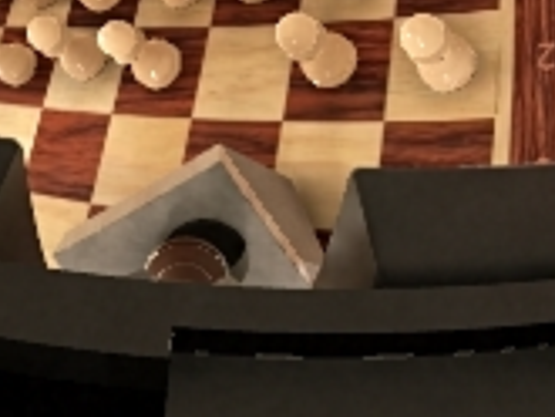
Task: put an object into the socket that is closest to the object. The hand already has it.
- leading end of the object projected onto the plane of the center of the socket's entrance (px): (186, 270)
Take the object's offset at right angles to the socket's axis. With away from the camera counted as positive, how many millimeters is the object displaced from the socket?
2.9 mm
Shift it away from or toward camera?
Toward
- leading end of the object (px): (186, 273)
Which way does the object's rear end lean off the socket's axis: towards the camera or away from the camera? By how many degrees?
Hard to tell from this view: probably between 28° towards and 5° away. A closer look or another angle would help.
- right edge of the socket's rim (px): (249, 260)
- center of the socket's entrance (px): (205, 258)
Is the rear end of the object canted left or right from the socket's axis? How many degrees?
Unclear from this view: probably between 21° left and 9° right. I'd look again from closer, or from another side.
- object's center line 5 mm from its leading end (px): (185, 280)
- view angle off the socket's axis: 18°
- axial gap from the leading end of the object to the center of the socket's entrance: 2.2 mm
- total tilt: 1°
